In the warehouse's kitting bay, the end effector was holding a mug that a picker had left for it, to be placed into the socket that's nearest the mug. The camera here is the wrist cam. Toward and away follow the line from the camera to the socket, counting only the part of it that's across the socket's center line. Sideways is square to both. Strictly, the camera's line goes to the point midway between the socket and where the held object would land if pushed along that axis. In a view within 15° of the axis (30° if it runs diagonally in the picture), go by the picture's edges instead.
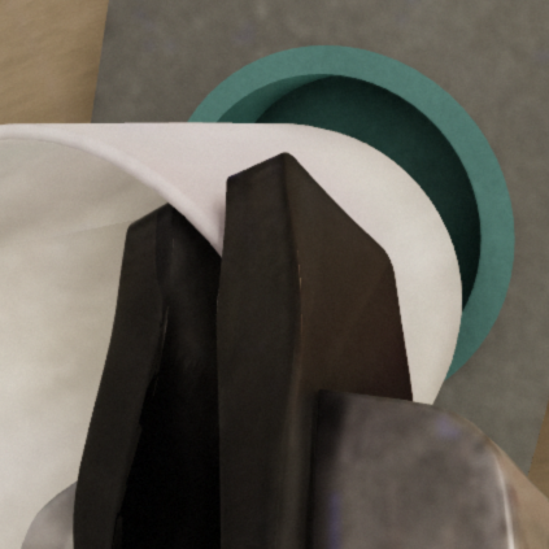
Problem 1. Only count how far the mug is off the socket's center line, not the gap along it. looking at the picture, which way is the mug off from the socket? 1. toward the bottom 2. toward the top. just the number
1

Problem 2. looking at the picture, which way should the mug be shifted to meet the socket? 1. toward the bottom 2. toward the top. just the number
2

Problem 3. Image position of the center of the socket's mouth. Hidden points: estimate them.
(314, 231)

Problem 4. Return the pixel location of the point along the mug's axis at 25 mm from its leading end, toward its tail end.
(244, 316)

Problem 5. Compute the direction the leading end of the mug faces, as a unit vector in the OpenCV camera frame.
[0.53, -0.07, 0.85]

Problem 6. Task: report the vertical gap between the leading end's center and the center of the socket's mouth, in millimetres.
14.8 mm

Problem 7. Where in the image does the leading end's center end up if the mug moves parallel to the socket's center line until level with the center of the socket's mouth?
(321, 268)

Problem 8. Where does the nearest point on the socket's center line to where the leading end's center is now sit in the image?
(289, 243)
